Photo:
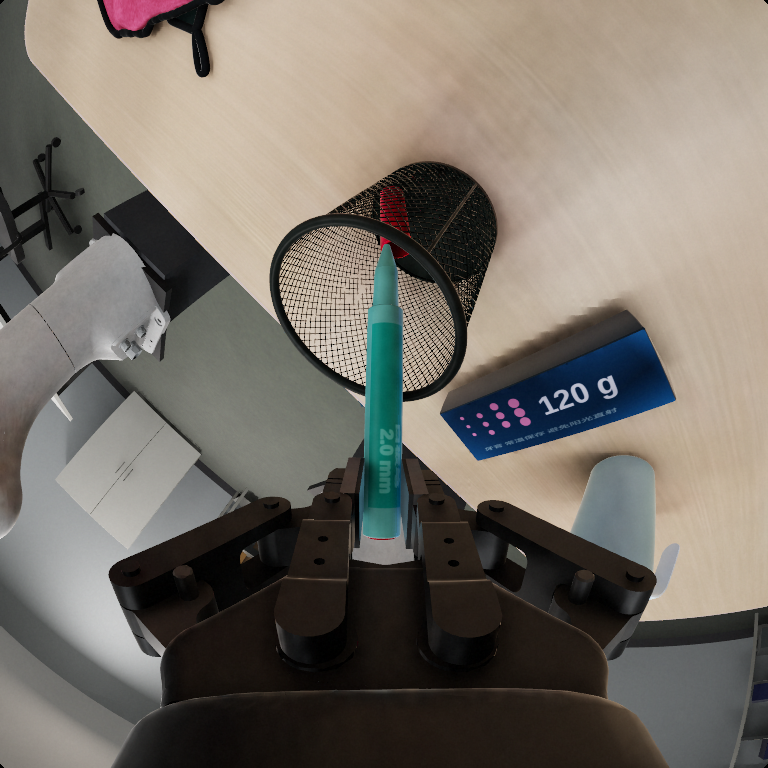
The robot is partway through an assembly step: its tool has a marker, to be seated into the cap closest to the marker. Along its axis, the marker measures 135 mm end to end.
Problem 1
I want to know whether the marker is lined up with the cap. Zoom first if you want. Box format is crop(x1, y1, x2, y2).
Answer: crop(330, 200, 440, 310)
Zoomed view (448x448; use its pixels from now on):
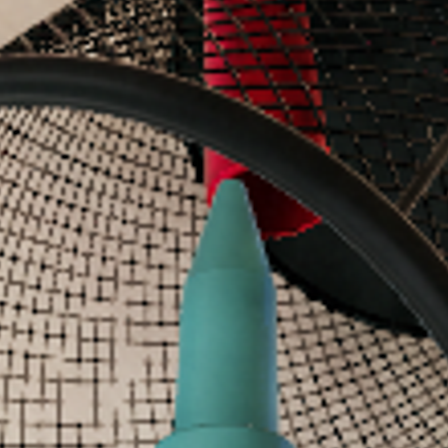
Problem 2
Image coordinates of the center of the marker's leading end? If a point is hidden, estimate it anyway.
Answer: (231, 183)
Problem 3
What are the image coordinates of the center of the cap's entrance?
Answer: (270, 201)
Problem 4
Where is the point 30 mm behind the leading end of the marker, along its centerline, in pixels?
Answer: (227, 408)
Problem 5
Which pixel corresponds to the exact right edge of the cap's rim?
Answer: (325, 197)
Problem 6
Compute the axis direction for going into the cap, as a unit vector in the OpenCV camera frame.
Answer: [-0.05, -0.95, 0.32]
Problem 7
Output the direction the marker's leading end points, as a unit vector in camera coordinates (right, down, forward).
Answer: [0.02, -0.98, 0.19]
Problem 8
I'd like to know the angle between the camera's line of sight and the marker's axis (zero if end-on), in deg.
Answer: 58°
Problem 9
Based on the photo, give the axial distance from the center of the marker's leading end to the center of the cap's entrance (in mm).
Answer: 4.8 mm
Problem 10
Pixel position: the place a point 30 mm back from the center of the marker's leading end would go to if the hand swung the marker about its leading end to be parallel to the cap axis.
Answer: (244, 391)
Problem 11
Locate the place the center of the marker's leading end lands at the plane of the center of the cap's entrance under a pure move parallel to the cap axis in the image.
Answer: (229, 154)
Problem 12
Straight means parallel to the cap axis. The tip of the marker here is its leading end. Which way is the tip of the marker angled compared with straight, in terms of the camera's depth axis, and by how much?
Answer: Toward the camera, 8°
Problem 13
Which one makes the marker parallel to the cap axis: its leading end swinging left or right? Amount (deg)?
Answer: left, 4°
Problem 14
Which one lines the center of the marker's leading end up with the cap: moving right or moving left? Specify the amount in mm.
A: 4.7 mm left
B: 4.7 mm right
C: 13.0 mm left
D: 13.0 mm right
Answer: B
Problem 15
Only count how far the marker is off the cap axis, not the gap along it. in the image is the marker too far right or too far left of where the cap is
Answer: too far left
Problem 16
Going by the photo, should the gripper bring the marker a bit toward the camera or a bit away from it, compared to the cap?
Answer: A bit away from the camera, 9.9 mm.
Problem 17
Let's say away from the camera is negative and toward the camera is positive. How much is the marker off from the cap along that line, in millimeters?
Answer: +9.9 mm
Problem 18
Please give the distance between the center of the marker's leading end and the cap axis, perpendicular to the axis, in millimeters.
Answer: 10.9 mm
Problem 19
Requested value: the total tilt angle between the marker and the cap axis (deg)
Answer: 9°
